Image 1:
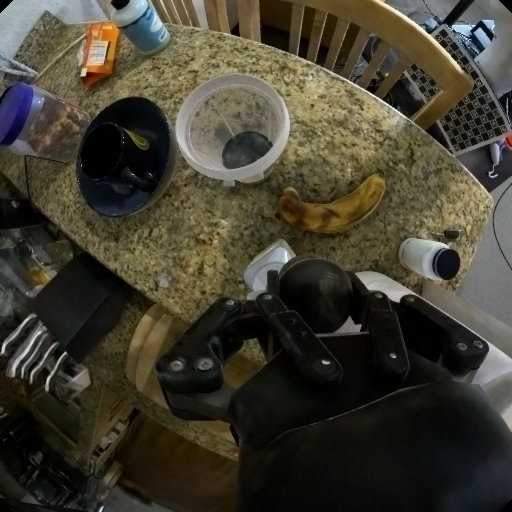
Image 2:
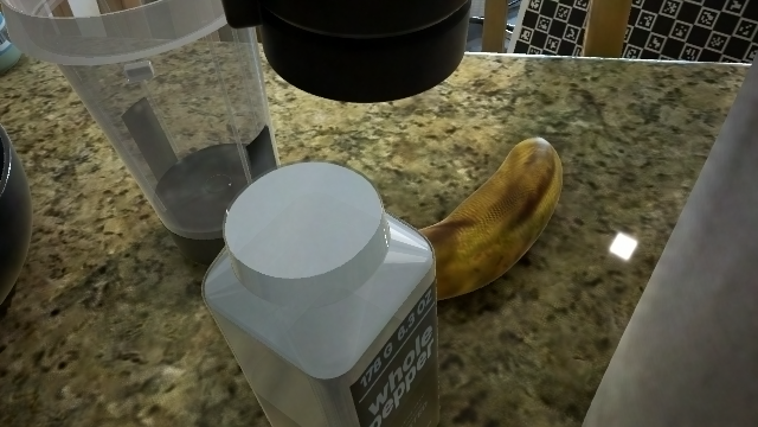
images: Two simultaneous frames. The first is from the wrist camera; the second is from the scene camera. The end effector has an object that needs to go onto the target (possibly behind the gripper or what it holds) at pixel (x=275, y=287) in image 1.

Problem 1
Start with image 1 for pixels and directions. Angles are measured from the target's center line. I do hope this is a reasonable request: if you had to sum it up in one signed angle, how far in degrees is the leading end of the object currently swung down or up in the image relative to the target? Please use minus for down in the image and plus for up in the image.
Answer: +5°
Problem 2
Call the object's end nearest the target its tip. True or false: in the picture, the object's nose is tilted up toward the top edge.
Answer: True
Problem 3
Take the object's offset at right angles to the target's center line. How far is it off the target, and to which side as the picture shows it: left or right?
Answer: 24.6 mm to the right
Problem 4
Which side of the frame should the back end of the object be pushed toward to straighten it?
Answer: Left
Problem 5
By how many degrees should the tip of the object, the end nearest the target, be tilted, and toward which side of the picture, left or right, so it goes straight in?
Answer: 4° to the right
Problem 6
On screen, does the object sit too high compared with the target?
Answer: Yes
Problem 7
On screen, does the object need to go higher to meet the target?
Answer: No
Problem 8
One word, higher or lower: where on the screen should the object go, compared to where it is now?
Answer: lower
